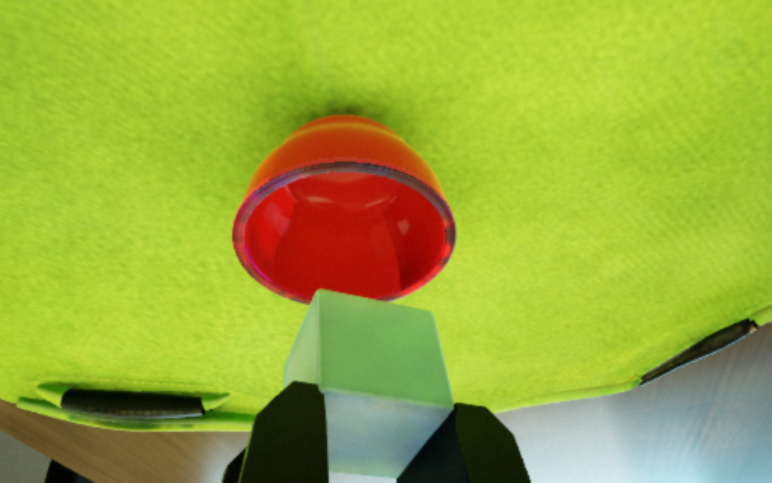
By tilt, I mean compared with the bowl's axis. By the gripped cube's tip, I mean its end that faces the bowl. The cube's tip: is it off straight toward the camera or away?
Away, by 10°.

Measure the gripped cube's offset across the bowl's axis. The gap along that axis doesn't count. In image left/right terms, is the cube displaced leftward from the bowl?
No

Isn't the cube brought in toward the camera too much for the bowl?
No

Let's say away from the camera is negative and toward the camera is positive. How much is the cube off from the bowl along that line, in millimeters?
-7 mm

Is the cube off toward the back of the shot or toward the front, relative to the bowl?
Toward the back

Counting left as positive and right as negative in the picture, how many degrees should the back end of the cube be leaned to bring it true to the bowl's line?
3°

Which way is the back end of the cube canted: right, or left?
It's canted right.

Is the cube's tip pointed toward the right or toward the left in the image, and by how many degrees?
Toward the left, 3°
